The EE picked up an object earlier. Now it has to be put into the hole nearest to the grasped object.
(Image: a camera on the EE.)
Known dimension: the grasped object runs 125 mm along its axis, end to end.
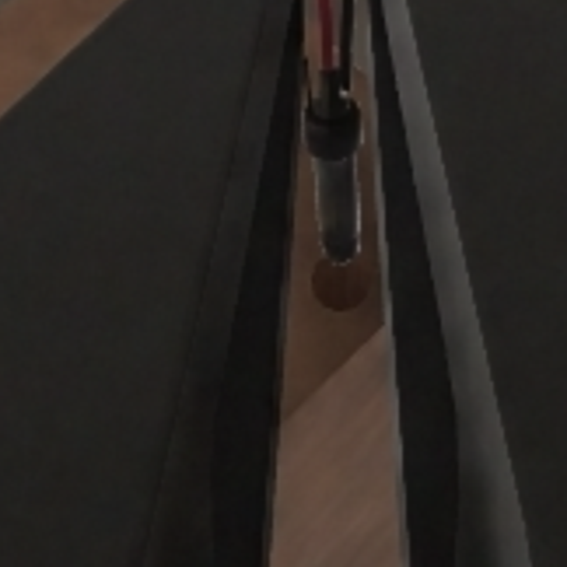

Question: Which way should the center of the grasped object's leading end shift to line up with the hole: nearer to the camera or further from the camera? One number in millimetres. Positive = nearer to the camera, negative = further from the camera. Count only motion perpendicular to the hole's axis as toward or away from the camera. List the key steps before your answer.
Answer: Leading end at (341, 254), hole at (344, 279)
Gap along the axis ≈ 18.7 mm
Pushed straight in, it lands at (351, 370)
Its miss has a component of 91.1 px nearer to the camera
Scale that way ≈ 10.1 px/mm
Offset = 91.1 / 10.1 = 9.0 mm
Answer: -9.0
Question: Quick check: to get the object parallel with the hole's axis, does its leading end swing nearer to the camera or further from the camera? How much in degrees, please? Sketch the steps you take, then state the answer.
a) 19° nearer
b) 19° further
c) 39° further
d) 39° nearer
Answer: If it were straight, the object would be seen about 32° from end-on
It's seen about 51° from end-on
Its rear end leans 51 - 32 = 19° further from the camera, so its leading end points nearer to the camera
Answer: b
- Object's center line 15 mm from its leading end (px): (332, 105)
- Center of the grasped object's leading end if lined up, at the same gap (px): (334, 165)
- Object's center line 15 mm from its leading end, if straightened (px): (331, 148)
